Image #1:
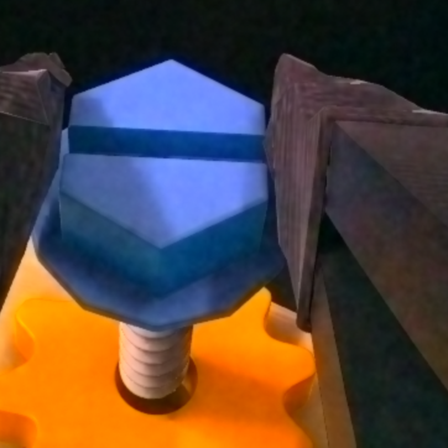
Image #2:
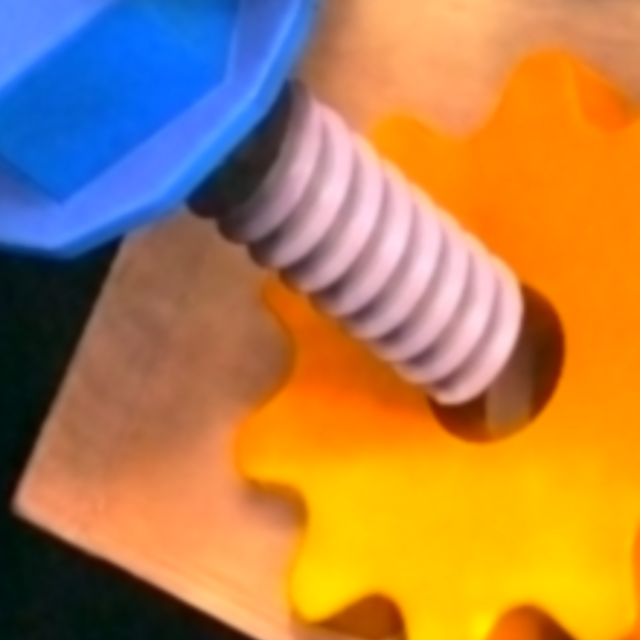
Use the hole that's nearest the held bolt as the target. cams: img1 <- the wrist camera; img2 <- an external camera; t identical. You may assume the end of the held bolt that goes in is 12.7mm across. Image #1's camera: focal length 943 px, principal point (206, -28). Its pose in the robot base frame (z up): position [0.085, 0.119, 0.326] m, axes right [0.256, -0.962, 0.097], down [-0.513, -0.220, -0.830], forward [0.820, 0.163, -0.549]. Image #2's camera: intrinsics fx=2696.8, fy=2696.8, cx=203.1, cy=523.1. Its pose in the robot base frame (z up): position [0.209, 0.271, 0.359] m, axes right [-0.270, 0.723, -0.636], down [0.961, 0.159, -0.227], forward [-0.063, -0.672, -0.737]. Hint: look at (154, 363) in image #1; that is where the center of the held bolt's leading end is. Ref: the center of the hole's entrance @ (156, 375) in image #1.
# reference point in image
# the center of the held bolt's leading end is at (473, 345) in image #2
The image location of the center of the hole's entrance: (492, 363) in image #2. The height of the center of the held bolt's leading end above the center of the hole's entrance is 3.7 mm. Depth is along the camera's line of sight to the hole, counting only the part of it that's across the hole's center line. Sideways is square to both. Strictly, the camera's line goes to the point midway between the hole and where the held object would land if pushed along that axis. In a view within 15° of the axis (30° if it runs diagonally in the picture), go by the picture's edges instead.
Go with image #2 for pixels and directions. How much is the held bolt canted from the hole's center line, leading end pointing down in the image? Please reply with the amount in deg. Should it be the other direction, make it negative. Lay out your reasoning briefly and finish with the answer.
Leading end at (473, 345)
50 mm back along its center line: (86, 22)
If it were straight, that would be at (51, 138)
The difference has a component of 121.3 px up in the image
At about 15.06 px/mm, that's 121.3 / 15.06 = 8.1 mm
Its back end leans asin(8.1 / 50) = 9° that way, so its leading end points down in the image
Final answer: 9
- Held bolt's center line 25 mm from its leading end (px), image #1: (159, 286)
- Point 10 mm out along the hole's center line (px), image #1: (160, 337)
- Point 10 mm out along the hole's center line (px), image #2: (422, 328)
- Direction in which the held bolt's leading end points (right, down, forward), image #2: [0.59, 0.39, 0.71]
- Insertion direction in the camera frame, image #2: [0.64, 0.23, 0.74]
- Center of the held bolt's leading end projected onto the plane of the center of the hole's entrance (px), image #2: (498, 358)
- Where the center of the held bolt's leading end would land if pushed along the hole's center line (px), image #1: (153, 377)
